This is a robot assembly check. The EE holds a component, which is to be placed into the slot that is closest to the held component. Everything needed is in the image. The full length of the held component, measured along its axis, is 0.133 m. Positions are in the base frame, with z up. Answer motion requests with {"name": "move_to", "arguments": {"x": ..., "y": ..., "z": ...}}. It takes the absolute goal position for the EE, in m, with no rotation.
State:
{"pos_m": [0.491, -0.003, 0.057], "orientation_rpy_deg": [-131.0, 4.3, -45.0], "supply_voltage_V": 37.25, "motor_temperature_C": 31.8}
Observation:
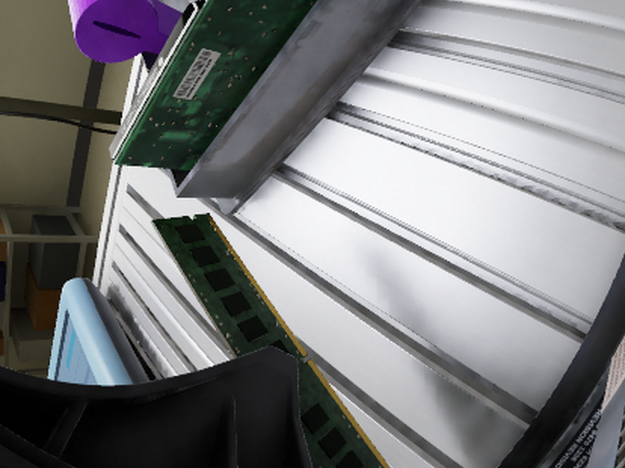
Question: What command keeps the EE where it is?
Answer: {"name": "move_to", "arguments": {"x": 0.491, "y": -0.003, "z": 0.057}}
